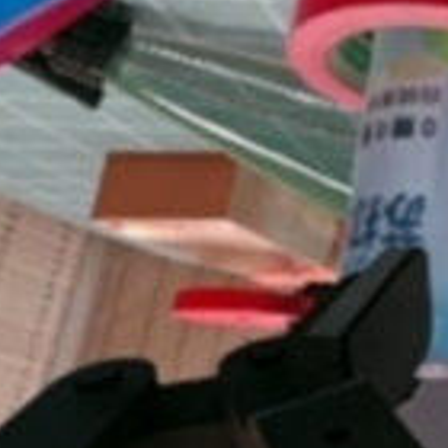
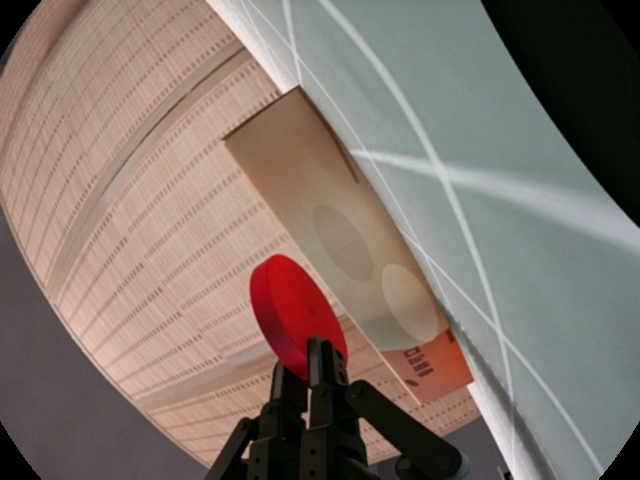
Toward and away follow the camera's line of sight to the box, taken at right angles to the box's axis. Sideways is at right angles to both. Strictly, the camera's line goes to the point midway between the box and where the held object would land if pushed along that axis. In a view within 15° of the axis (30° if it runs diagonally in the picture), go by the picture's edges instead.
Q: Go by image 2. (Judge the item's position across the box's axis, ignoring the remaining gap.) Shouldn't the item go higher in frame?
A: Yes
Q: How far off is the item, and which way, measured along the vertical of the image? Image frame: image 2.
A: 6.0 mm toward the bottom
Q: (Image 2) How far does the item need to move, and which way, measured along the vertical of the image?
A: 6.0 mm toward the top
